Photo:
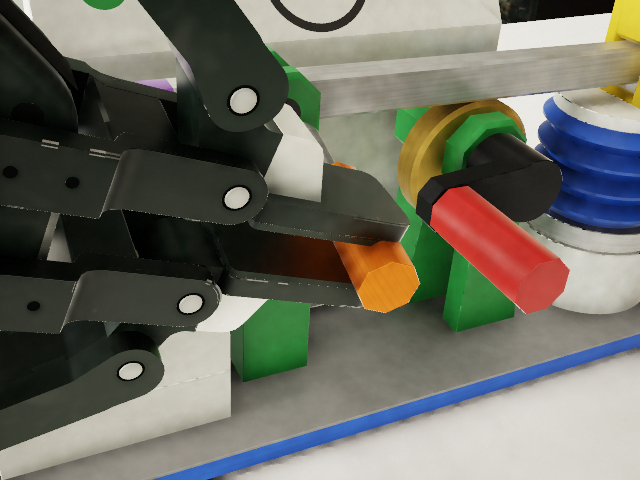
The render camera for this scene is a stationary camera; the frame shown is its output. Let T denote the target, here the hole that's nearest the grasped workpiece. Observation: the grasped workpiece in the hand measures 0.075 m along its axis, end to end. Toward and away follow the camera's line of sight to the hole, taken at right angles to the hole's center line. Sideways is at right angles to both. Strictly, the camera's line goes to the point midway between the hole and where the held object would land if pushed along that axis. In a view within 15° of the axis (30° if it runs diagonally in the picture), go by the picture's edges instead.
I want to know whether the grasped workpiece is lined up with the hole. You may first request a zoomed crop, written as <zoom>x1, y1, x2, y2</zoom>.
<zoom>220, 60, 340, 180</zoom>
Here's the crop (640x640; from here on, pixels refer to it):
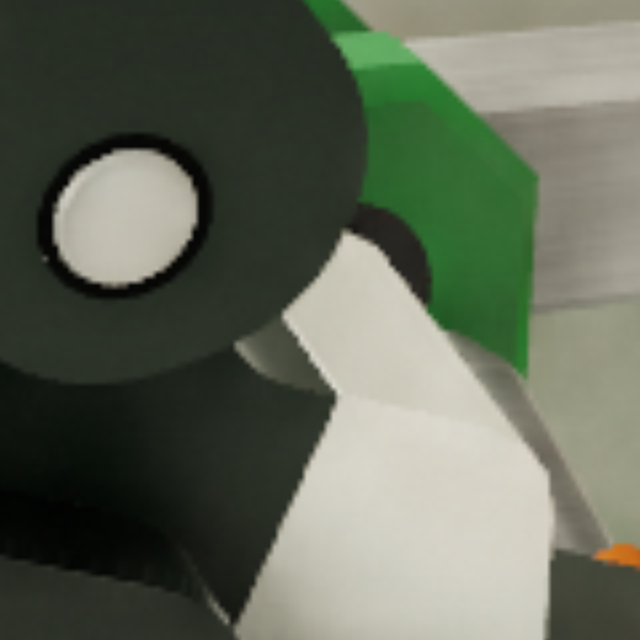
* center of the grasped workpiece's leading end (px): [444, 353]
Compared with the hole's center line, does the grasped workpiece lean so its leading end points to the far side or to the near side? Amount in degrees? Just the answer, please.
far side, 4 degrees
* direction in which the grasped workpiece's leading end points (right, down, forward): [-0.26, -0.57, 0.78]
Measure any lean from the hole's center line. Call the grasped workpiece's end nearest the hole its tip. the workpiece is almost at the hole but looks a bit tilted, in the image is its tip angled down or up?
its tip is angled up.
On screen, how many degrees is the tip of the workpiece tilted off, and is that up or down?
9°, up
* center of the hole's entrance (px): [339, 297]
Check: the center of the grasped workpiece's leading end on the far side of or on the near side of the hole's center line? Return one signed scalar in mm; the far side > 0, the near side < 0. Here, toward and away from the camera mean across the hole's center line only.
6.4
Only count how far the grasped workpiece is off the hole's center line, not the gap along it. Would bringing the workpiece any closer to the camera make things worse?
No
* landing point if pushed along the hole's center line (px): [436, 345]
